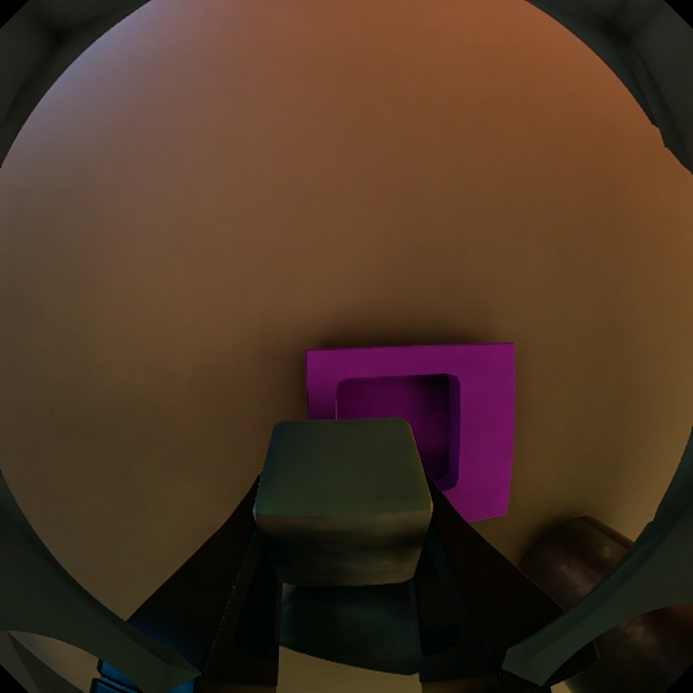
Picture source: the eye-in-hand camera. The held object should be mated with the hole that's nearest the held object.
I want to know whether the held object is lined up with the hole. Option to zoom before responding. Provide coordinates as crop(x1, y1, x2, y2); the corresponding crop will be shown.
crop(90, 300, 480, 690)
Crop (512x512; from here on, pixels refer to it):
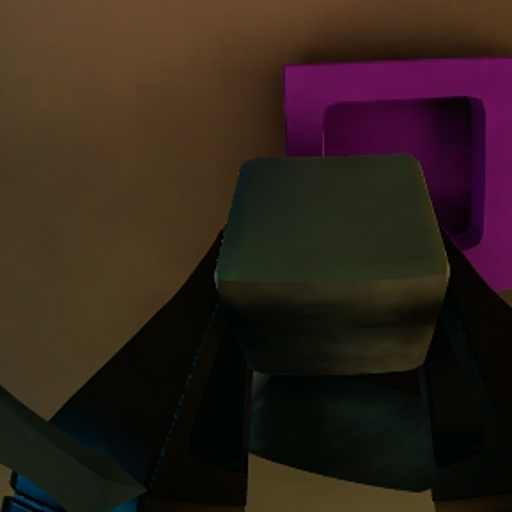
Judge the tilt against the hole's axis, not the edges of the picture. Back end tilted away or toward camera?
away
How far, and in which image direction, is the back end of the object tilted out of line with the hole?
7° to the left
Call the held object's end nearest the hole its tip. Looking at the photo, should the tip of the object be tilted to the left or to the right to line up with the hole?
To the left.
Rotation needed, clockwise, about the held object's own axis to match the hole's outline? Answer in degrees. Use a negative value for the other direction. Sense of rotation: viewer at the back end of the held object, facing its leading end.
0
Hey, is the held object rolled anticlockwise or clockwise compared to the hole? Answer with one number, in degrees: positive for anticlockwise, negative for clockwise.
0
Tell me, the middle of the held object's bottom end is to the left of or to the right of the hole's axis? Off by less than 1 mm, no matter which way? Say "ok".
Left
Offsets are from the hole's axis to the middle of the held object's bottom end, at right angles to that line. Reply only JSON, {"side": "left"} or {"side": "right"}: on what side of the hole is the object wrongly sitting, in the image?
{"side": "left"}
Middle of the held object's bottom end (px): [331, 214]
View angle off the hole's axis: 18 degrees
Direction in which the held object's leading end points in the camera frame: [-0.02, -0.41, 0.91]
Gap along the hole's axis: 10 mm
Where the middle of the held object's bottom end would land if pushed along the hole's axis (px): [331, 201]
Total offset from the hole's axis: 21 mm
